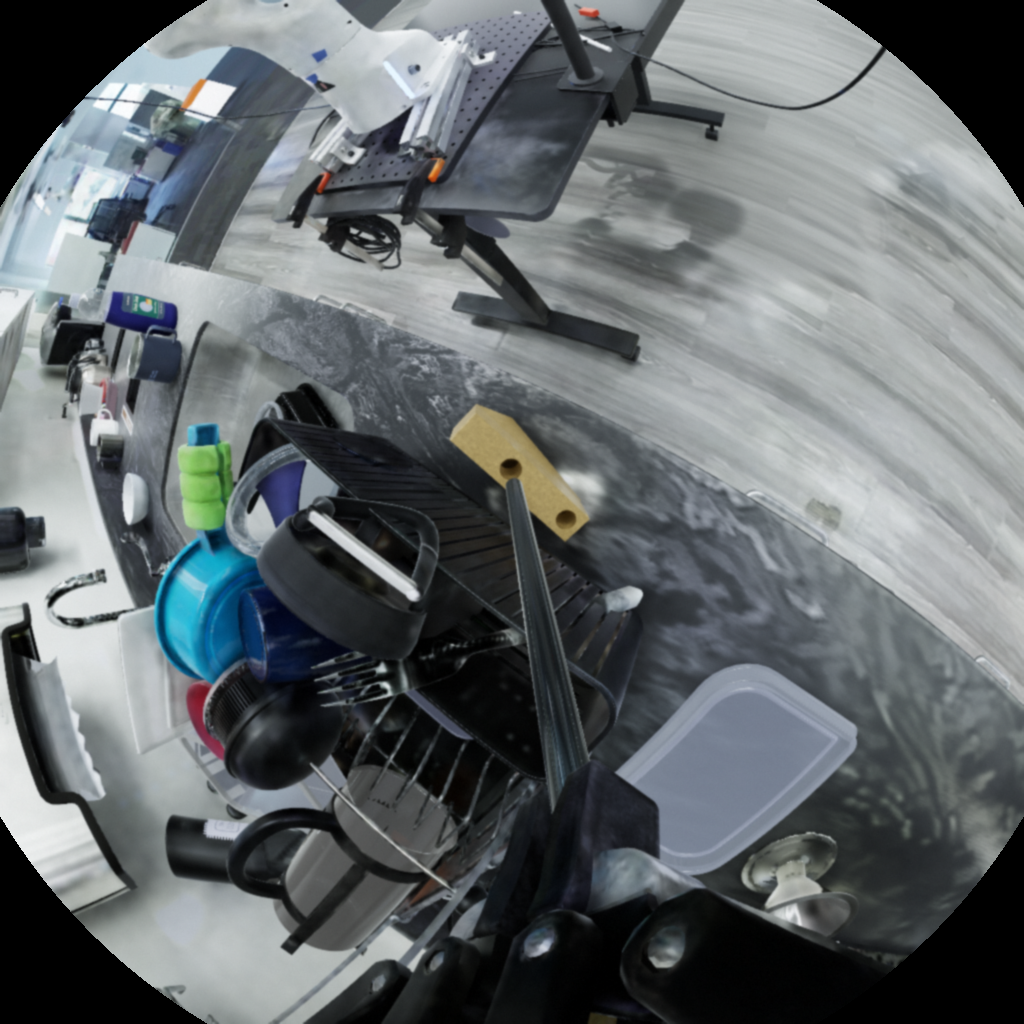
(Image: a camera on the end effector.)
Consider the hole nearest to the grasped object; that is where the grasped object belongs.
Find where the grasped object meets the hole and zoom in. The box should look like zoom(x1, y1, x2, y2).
zoom(460, 440, 560, 540)
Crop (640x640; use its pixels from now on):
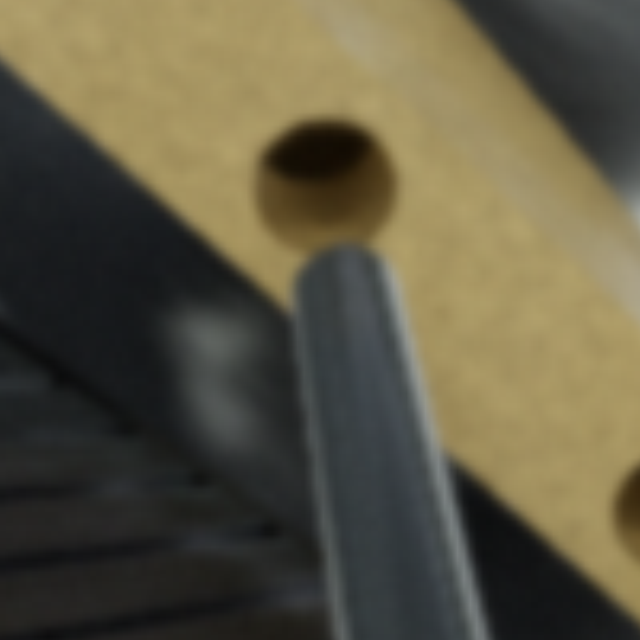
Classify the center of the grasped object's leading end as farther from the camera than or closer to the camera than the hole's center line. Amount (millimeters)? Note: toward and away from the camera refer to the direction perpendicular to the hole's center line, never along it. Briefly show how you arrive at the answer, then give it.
Leading end at [345, 295], hole at [325, 188]
Gap along the axis ≈ 11.3 mm
Pushed straight in, it lands at [337, 254]
Its miss has a component of 67.6 px farther from the camera
Scale that way ≈ 9.75 px/mm
Offset = 67.6 / 9.75 = 6.9 mm
So: 6.9 mm farther
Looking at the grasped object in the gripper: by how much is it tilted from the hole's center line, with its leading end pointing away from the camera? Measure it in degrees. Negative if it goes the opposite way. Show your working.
If it were straight, the grasped object would be seen about 21° from end-on
It's seen about 21° from end-on
Its tail end leans 21 - 21 = 0°
So: 0
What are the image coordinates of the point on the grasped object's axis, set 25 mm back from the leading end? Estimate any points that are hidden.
[365, 397]
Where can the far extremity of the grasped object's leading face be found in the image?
[355, 345]
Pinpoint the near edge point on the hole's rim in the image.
[311, 120]
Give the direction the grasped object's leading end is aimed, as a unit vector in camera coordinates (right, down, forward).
[-0.06, -0.40, 0.91]
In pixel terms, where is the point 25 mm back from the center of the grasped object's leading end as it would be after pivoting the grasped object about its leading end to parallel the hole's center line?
[365, 398]
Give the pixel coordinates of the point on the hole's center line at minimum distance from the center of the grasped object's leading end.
[332, 226]
